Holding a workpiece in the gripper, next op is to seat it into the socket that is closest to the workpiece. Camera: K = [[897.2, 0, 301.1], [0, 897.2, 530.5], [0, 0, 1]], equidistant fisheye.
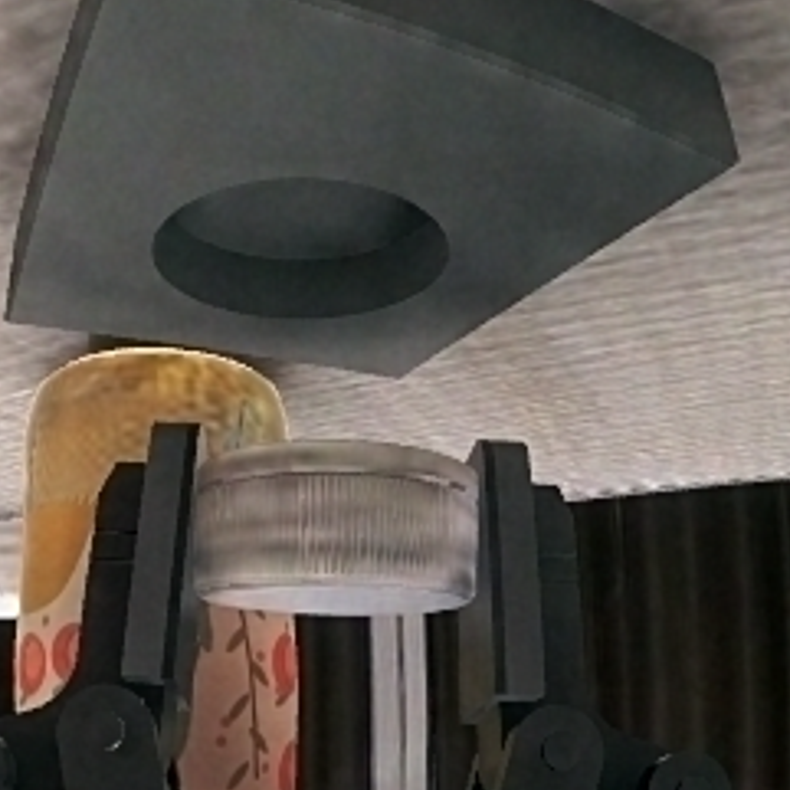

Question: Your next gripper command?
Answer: Move the workpiece 4.9 mm left and 13.9 mm to the near side. Then guide it straight in.
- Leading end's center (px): [336, 478]
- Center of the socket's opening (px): [300, 258]
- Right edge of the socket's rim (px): [448, 259]
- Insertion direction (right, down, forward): [0.00, -0.98, 0.19]
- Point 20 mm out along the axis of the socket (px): [300, 393]
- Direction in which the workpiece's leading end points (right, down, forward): [0.02, -0.98, 0.18]
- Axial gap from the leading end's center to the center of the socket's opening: 27.8 mm
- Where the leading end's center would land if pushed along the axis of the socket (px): [335, 301]
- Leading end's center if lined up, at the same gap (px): [300, 451]
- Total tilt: 1.3°
